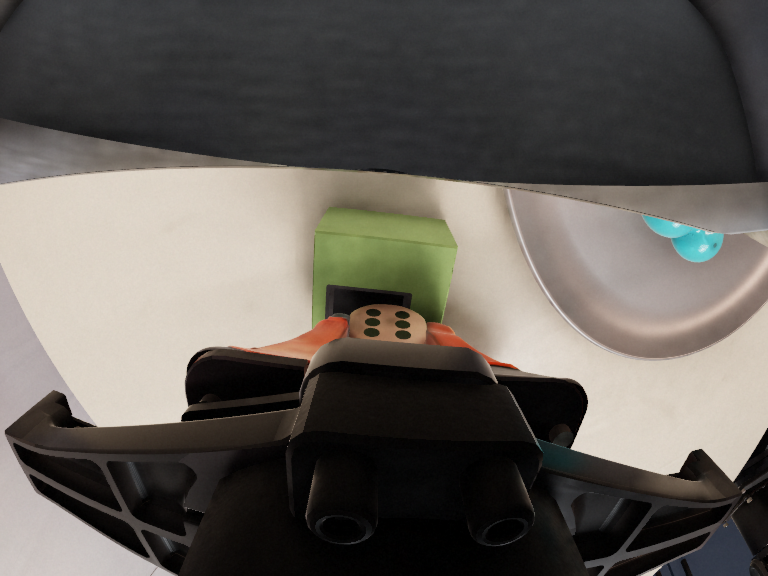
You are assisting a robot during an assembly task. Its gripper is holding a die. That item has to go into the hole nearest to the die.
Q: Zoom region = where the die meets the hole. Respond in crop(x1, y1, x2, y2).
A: crop(290, 260, 490, 460)
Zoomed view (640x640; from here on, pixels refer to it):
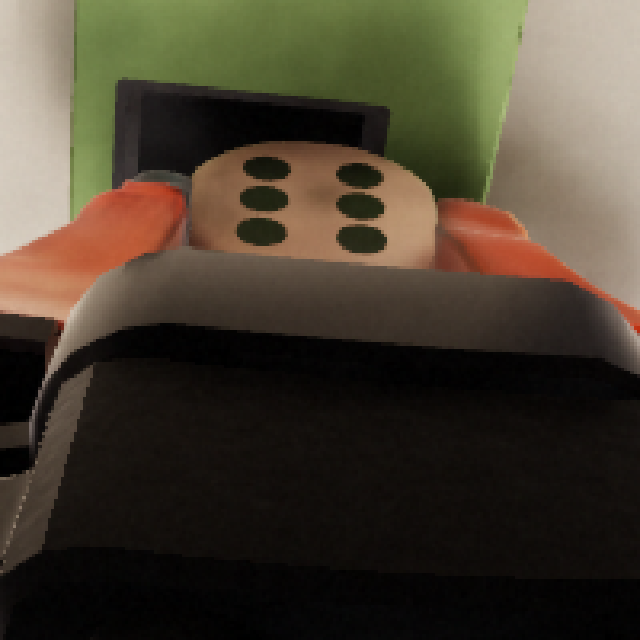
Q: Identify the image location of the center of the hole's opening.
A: (241, 212)
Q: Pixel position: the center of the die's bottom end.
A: (305, 238)
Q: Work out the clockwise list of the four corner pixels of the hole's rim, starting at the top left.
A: (127, 88), (379, 115), (345, 322), (117, 298)
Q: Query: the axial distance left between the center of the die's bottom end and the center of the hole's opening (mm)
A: 0 mm
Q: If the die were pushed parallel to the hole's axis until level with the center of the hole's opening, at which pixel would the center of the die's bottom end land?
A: (305, 236)
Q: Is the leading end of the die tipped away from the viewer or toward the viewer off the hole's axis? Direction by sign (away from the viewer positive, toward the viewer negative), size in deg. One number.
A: -1
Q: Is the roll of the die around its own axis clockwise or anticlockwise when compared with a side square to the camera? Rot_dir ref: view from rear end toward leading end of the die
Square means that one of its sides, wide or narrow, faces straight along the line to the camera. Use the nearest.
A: Clockwise
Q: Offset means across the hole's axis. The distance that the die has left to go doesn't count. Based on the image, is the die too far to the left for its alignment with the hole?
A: No
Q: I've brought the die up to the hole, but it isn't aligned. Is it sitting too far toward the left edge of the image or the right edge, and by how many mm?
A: The right edge, 8 mm
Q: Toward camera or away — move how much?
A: 3 mm toward the camera.
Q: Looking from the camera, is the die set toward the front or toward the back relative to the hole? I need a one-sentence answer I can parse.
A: It is set toward the back.
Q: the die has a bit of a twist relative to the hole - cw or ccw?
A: ccw
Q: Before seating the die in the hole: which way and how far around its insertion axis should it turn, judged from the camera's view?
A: clockwise 2°
